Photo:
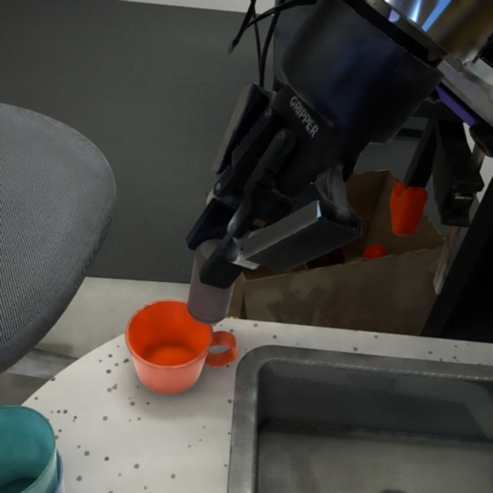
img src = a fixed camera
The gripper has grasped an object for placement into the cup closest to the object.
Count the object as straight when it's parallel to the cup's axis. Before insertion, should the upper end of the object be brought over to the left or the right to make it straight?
left
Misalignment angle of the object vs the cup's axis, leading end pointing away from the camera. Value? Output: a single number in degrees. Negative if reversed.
-5
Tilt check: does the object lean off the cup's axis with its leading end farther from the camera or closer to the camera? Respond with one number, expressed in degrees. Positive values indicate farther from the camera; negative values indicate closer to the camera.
-5
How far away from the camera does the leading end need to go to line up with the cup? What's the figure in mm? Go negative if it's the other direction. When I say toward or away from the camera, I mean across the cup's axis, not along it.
-11.5
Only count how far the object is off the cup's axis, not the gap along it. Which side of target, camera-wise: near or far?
Far.
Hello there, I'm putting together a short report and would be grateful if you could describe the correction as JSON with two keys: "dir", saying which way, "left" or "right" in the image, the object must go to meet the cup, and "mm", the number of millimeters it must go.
{"dir": "left", "mm": 24.3}
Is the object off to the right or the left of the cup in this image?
The right
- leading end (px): (206, 311)
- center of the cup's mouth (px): (169, 331)
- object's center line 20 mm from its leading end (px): (211, 290)
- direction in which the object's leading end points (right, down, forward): [-0.18, 0.77, 0.61]
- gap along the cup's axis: 7.9 mm
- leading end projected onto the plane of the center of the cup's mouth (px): (206, 319)
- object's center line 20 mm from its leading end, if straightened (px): (208, 292)
